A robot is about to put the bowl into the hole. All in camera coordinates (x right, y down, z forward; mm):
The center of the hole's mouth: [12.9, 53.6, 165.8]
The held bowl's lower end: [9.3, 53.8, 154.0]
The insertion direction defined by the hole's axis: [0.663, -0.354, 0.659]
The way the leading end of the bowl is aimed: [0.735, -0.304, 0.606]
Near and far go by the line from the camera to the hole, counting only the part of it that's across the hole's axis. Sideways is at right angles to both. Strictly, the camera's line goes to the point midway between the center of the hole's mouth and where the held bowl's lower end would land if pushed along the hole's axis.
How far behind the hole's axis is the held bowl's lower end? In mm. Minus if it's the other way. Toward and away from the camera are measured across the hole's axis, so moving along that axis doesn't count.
-6.8
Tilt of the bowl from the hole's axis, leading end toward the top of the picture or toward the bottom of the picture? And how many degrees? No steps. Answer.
6° down
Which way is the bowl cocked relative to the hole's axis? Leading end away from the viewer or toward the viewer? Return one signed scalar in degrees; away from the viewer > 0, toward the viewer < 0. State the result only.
-2
